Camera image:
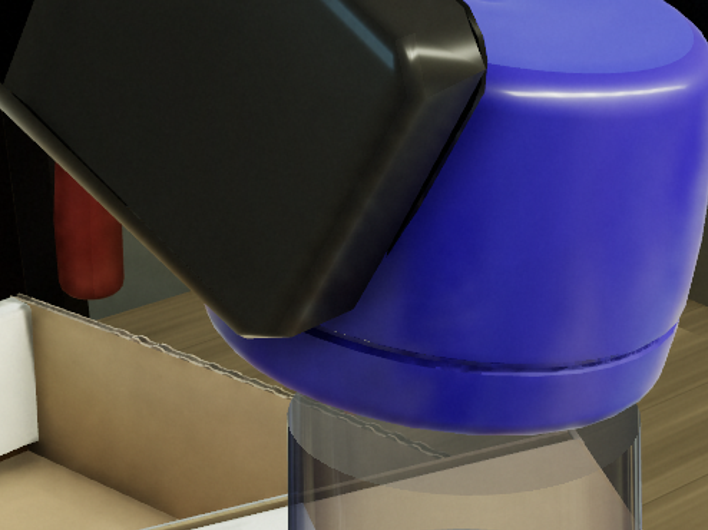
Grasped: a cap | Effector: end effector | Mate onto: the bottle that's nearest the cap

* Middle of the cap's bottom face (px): [437, 331]
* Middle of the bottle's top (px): [465, 411]
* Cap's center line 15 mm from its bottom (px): [468, 106]
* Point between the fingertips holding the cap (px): [563, 155]
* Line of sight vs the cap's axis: 65°
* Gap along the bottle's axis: 6 mm
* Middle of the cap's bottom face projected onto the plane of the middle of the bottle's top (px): [438, 409]
